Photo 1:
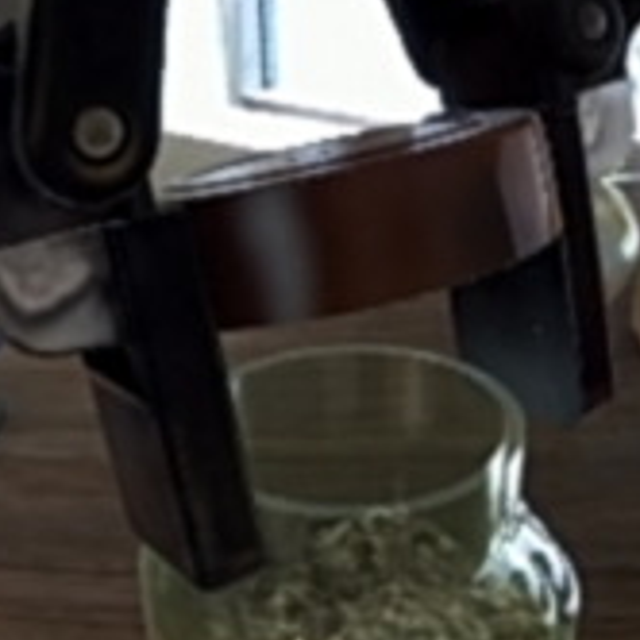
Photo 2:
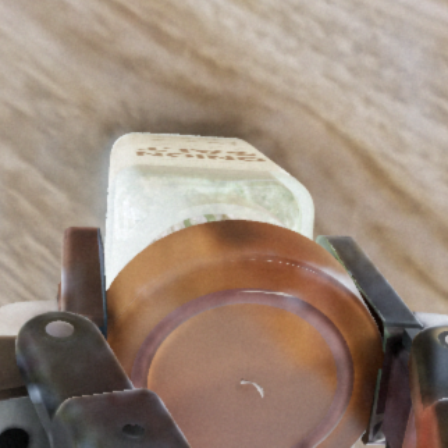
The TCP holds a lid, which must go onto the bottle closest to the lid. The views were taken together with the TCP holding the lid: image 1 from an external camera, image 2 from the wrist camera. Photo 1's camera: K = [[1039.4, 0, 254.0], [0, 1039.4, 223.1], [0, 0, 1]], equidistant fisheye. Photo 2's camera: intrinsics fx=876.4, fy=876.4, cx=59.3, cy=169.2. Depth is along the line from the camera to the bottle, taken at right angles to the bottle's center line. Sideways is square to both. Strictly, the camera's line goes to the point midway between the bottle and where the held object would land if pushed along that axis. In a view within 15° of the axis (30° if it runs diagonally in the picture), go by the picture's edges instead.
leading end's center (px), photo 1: (347, 266)
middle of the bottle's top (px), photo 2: (217, 304)
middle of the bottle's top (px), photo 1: (351, 418)
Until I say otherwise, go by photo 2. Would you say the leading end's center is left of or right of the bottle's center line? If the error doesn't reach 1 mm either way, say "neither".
neither
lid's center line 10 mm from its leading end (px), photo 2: (239, 376)
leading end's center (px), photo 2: (228, 340)
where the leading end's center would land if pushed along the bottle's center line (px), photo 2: (216, 308)
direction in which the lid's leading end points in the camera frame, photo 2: [0.01, -0.39, 0.92]
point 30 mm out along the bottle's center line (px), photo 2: (239, 362)
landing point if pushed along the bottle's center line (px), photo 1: (349, 416)
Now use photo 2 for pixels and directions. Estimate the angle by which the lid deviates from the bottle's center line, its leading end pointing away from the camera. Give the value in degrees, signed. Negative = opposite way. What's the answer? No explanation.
-15
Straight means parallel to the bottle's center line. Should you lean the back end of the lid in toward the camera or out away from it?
toward
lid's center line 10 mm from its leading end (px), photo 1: (326, 173)
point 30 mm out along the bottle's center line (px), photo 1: (347, 156)
